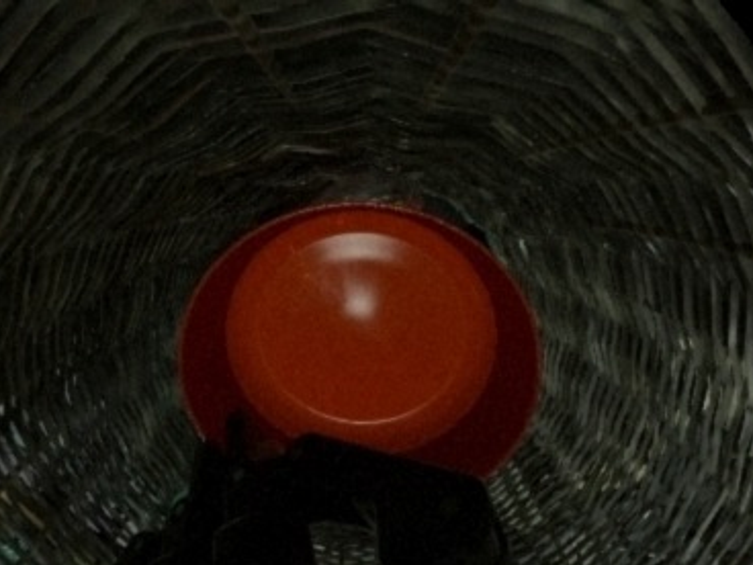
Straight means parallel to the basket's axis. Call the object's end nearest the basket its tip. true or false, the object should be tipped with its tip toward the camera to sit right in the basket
true
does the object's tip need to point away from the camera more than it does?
no
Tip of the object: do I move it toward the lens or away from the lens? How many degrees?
Toward the lens, 4°
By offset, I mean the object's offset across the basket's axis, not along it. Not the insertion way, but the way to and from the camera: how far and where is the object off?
31.7 mm too close to the camera
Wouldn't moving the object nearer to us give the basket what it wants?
No
